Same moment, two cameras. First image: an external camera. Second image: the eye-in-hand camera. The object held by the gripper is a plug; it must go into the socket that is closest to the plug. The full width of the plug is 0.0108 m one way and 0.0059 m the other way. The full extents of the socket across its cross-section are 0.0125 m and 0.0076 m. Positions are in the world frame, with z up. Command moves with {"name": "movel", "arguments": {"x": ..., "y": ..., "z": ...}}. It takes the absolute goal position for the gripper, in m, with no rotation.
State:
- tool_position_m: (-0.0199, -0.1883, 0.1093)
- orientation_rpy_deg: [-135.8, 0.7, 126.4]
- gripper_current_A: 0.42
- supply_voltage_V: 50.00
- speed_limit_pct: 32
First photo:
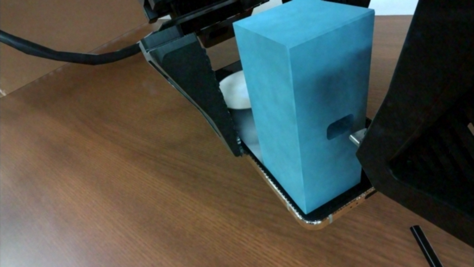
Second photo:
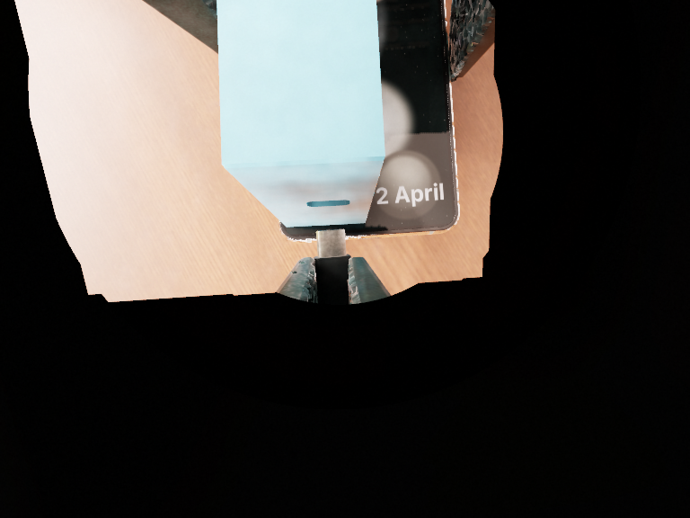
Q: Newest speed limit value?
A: 32%
